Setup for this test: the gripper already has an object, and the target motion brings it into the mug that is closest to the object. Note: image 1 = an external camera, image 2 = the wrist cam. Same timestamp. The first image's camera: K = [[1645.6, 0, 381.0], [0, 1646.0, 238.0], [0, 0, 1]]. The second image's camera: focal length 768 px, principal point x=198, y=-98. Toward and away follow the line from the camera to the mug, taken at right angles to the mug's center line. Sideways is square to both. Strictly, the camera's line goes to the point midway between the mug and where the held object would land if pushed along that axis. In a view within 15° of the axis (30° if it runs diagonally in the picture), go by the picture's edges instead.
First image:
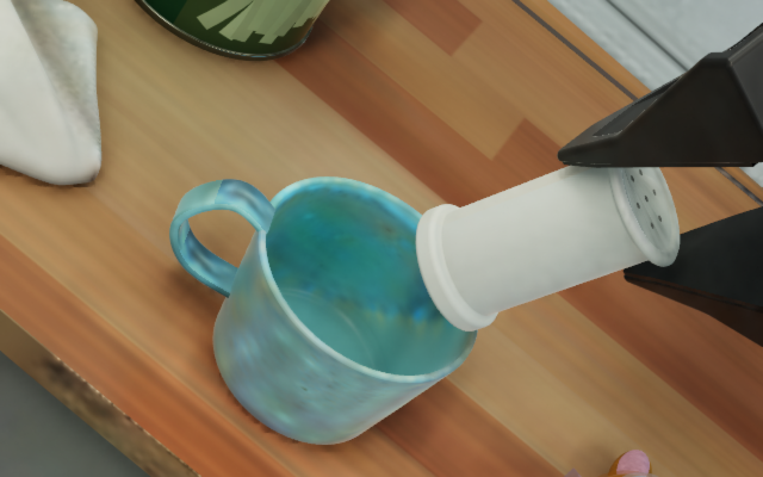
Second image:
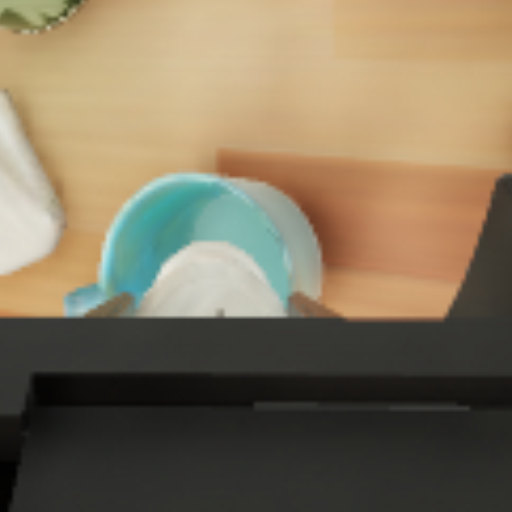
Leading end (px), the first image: x=449, y=270
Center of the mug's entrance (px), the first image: x=372, y=274
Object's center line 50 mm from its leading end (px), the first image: x=645, y=199
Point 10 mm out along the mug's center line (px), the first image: x=393, y=249
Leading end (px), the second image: x=211, y=307
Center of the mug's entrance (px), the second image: x=191, y=290
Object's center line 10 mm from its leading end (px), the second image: x=211, y=314
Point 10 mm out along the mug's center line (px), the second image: x=173, y=299
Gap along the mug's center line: 14.8 mm
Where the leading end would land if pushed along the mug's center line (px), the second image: x=236, y=293
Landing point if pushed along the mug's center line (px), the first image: x=417, y=307

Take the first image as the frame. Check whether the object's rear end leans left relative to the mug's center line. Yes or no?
No

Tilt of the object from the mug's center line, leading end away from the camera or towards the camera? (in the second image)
Away

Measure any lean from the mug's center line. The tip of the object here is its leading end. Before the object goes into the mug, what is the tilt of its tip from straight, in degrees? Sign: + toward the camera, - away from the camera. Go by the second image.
-26°

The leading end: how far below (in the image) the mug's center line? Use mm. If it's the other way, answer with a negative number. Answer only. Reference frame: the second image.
5.6

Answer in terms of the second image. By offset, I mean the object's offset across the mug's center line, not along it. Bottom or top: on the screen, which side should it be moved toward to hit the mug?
top
